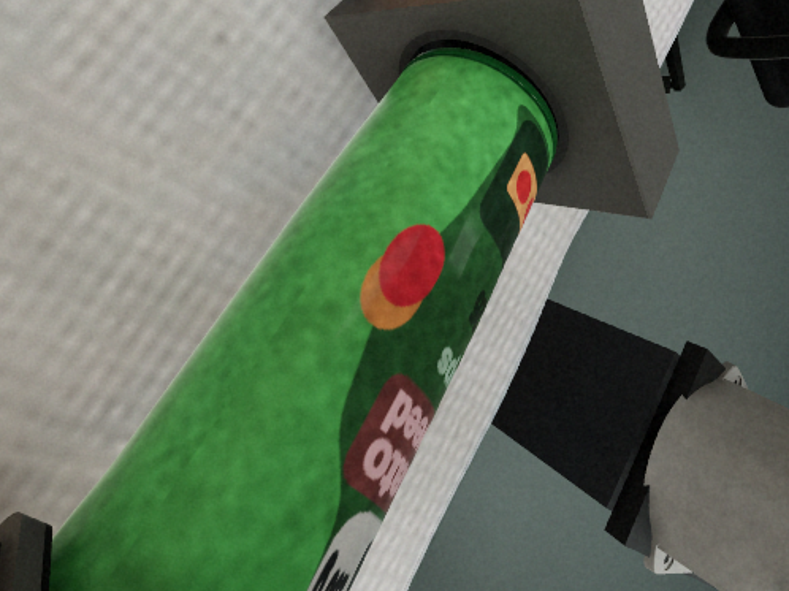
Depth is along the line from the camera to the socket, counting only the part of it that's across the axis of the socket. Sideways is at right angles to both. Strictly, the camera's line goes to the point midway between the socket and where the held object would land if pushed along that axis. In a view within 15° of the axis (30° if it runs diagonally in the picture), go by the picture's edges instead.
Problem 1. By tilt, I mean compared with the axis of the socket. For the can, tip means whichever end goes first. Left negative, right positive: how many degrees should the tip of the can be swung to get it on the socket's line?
3°
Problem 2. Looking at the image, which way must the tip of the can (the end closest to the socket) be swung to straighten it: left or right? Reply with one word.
right
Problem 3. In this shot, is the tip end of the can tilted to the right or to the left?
It's tilted to the left.
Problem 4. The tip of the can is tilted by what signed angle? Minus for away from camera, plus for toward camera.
-4°
